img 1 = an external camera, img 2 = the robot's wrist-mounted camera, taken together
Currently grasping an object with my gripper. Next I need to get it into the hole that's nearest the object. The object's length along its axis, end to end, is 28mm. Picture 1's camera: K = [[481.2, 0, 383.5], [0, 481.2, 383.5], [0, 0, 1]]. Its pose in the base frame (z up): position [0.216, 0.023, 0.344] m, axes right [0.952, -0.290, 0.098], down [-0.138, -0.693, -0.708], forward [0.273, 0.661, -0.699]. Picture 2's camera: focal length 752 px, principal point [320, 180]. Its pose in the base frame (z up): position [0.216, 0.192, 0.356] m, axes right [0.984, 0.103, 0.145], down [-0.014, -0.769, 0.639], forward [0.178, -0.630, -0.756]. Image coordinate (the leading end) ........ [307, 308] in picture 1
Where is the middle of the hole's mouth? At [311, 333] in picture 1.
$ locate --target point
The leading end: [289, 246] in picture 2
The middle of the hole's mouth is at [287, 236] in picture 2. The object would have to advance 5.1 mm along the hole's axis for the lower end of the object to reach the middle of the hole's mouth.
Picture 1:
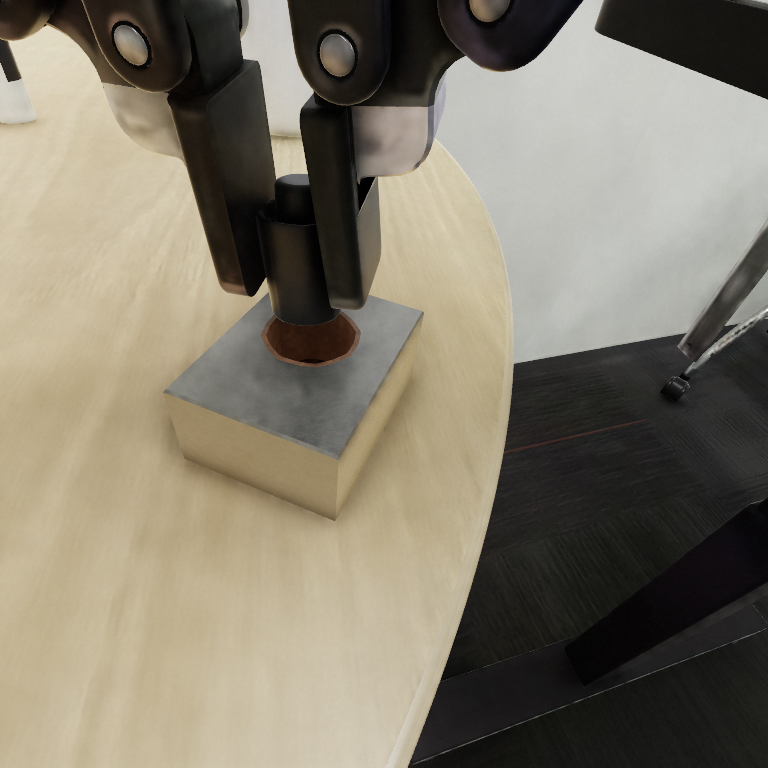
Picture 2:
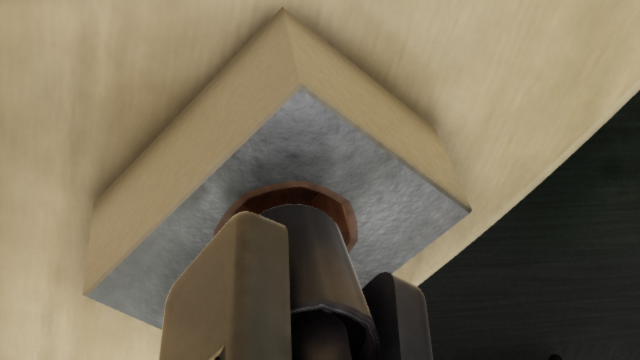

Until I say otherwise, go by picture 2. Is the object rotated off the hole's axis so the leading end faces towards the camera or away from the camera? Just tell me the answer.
away
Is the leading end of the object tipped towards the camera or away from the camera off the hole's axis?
away
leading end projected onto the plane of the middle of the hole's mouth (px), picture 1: [307, 326]
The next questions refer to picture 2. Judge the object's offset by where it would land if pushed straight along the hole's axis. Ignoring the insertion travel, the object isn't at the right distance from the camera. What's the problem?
It's too close to the camera.
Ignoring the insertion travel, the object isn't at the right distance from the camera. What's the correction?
Move it farther from the camera.
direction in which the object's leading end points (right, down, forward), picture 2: [-0.14, -0.55, 0.83]
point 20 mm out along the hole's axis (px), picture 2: [303, 338]
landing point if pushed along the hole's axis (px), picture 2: [286, 222]
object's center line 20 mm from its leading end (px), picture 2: [306, 343]
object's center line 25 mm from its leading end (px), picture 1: [301, 197]
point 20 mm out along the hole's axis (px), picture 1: [311, 257]
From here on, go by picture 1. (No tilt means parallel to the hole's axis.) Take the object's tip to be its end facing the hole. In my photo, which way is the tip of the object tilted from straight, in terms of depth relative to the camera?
Toward the camera
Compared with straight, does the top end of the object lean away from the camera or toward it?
away
